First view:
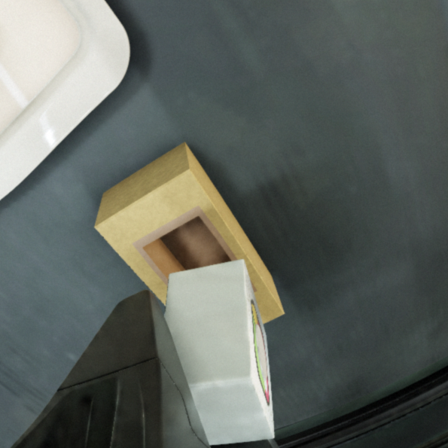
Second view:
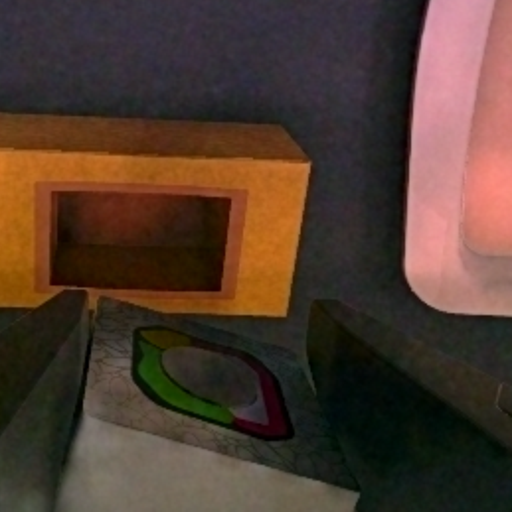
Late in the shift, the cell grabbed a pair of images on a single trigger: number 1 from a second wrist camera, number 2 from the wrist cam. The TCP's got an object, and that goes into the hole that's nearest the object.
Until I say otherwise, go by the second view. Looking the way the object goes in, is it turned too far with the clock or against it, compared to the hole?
With it
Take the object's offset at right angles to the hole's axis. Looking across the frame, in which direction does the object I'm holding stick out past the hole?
To the right.
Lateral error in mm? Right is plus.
5 mm
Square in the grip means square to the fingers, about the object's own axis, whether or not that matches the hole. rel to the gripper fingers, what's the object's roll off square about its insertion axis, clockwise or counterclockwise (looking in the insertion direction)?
clockwise
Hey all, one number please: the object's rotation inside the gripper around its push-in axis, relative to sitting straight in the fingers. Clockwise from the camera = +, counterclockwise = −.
15°
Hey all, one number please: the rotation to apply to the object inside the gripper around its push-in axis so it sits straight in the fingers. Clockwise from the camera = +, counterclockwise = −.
-15°
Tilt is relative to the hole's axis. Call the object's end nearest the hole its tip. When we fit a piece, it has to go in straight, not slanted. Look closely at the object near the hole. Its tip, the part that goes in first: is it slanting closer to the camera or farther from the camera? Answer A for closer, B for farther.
B
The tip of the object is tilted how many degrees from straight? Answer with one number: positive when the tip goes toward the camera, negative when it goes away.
-9°
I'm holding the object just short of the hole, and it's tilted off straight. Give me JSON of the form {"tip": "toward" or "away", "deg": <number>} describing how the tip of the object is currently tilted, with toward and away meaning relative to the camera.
{"tip": "away", "deg": 9}
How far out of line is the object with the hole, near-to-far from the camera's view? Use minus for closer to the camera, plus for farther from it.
+10 mm
